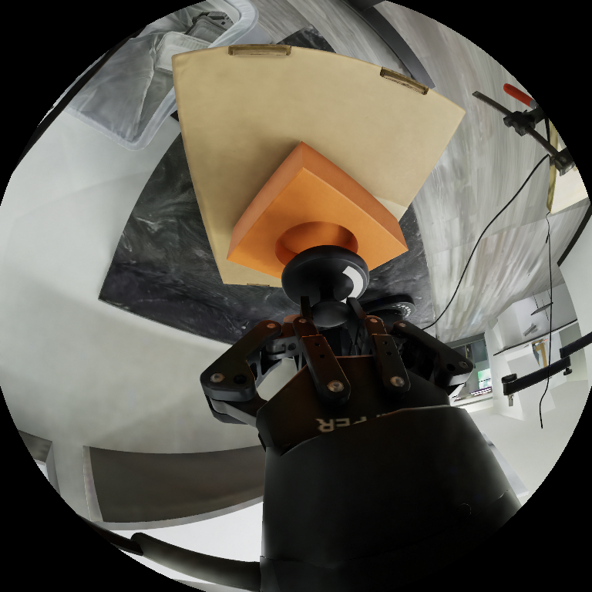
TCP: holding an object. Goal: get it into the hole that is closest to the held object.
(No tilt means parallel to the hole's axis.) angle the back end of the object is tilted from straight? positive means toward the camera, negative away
+10°
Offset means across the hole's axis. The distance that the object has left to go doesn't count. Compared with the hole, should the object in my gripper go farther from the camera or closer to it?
It should go closer to the camera.
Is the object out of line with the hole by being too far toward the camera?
No
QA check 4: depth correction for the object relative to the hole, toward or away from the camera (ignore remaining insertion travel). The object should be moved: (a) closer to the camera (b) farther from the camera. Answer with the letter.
a
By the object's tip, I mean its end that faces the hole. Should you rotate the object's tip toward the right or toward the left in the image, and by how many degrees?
Toward the right, 2°
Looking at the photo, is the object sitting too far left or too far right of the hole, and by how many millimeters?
Too far right, 5.9 mm
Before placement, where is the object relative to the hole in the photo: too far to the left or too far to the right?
It's too far to the right.
